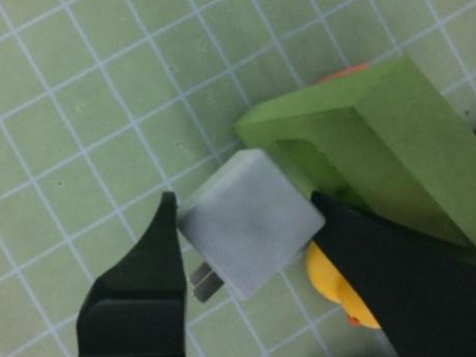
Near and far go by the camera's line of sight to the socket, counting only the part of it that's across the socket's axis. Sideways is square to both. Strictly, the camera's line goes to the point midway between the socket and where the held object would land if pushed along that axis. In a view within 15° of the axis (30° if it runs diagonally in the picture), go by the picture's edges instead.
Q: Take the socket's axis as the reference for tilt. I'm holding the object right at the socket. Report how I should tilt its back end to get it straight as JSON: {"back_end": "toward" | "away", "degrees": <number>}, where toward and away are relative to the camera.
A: {"back_end": "away", "degrees": 1.9}
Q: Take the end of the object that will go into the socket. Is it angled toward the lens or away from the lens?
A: Away from the lens
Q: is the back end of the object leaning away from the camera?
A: no
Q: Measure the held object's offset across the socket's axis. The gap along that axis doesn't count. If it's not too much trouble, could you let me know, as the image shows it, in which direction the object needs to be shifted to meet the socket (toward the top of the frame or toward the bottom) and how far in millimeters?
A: Toward the bottom of the frame, 10.3 mm
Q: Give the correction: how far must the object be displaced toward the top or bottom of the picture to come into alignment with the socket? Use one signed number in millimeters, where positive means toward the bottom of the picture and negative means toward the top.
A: +10.3 mm
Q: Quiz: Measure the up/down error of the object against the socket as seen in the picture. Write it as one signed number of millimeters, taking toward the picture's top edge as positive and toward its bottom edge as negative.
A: +10.3 mm
